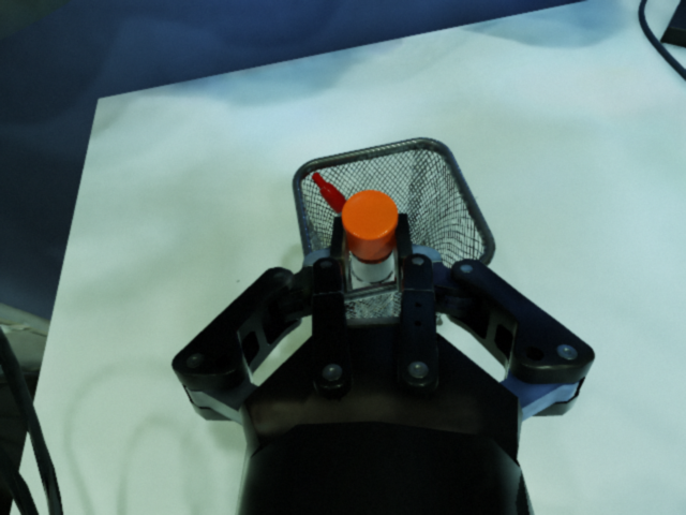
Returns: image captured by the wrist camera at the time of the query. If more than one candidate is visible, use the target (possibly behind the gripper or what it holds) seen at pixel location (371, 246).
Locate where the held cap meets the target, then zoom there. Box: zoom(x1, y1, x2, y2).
zoom(300, 180, 410, 290)
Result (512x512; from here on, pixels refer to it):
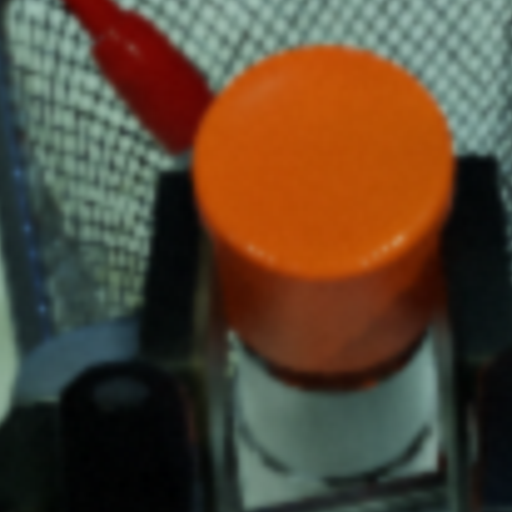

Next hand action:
Swing the held cap's rear end 10 deg to the far side, pivoting on its bottom. Then push it straight on.
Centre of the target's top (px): (332, 308)
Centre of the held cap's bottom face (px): (328, 262)
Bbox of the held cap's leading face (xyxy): [210, 156, 448, 374]
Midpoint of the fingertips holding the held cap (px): (327, 231)
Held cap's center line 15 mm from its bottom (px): (324, 201)
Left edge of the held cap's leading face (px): (210, 268)
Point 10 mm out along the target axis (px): (330, 258)
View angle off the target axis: 34 deg
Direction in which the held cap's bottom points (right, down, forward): [0.09, 0.38, 0.92]
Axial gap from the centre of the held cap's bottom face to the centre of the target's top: 9.9 mm
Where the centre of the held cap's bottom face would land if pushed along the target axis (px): (330, 312)
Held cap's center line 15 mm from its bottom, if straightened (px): (325, 180)
